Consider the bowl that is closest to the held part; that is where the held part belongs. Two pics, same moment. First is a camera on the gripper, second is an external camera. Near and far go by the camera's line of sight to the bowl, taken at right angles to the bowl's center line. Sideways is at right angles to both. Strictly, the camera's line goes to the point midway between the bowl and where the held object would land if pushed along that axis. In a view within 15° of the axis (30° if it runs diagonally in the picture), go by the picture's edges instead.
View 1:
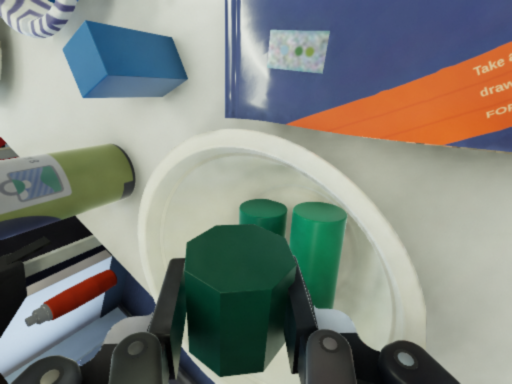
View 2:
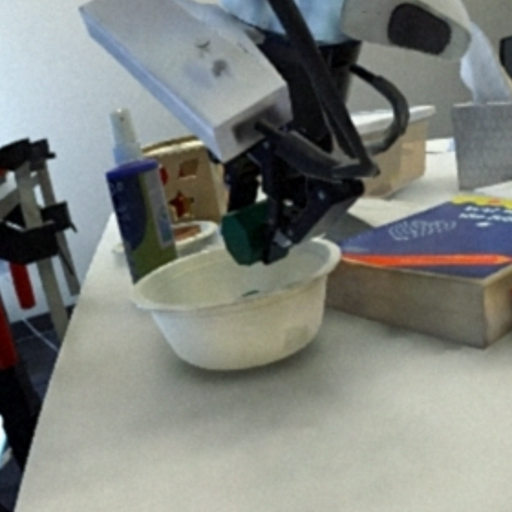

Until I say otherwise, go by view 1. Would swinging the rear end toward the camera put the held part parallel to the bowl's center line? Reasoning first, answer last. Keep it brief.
Leading end at x=265, y=269
30 mm back along its center line: x=218, y=312
If it were straight, that would be at x=223, y=309
The difference has a component of 5.8 px away from the camera
At about 1.79 px/mm, that's 5.8 / 1.79 = 3.2 mm
Its rear end leans asin(3.2 / 30) = 6° that way, so its leading end points toward the camera
Final answer: Yes
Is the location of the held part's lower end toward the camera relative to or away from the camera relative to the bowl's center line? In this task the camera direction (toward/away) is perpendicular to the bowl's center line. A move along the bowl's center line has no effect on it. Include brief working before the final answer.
View 1: leading end at x=265, y=269, bowl at x=244, y=291
View 2: leading end at x=266, y=255, bowl at x=233, y=268
Let g be the gap along the axis, d the offset away from view 1's camera, and s the offset downward in view 1
s ≈ -0.3 mm
In view 1 it looks -12.8 mm out along the axis: 0.74 g + 0.67 d = -12.8
In view 2 it looks 24.6 mm across the axis (right is positive): -1.0 d - 0.06 s = 24.6
Solving: g = 5.0 mm, d = -24.6 mm
Final answer: Toward
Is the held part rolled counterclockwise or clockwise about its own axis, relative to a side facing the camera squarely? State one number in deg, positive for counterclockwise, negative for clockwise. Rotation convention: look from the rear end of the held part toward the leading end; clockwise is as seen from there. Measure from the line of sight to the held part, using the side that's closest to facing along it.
32
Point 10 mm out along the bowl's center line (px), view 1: x=232, y=302
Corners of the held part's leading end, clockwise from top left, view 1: x=250, y=222, x=289, y=239, x=280, y=313, x=246, y=294
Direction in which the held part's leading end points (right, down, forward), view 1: [0.59, -0.32, 0.74]
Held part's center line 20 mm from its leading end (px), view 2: x=258, y=229
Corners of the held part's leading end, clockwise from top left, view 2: x=237, y=264, x=281, y=245, x=295, y=246, x=249, y=266
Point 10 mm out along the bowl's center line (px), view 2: x=231, y=255
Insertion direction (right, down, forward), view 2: [0.17, 0.90, 0.41]
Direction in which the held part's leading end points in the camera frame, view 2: [0.28, 0.88, 0.39]
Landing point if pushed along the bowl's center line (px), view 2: x=267, y=261
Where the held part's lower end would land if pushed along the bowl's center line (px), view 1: x=271, y=264
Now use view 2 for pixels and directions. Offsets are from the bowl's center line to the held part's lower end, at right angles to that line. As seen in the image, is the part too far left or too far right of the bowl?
Too far right
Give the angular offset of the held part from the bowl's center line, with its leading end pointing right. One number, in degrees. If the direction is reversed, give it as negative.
6
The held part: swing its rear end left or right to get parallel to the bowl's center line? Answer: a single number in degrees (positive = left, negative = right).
-6
